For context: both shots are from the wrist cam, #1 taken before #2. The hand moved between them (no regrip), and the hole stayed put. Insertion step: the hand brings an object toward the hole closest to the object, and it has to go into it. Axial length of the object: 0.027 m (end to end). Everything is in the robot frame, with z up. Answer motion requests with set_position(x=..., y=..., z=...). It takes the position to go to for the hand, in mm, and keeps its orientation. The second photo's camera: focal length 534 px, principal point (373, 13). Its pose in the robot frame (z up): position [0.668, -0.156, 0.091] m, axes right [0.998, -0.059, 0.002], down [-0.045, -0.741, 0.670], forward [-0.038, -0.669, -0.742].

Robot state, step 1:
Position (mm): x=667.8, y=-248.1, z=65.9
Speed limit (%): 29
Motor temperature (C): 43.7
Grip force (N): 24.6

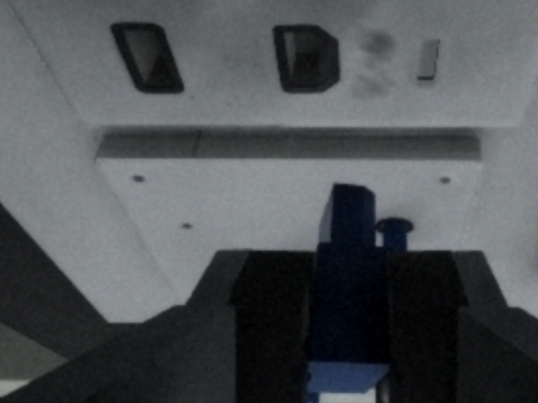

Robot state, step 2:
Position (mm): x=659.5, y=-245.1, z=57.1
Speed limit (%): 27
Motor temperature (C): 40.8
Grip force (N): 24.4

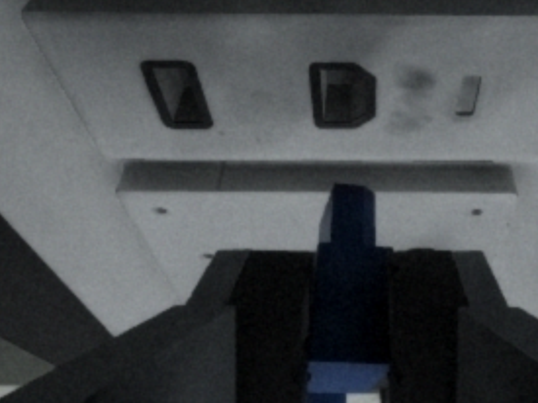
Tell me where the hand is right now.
x=659.5, y=-245.1, z=57.1
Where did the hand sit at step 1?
x=667.8, y=-248.1, z=65.9
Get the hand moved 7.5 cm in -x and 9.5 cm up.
set_position(x=584.5, y=-245.1, z=152.1)
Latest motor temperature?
40.8 C
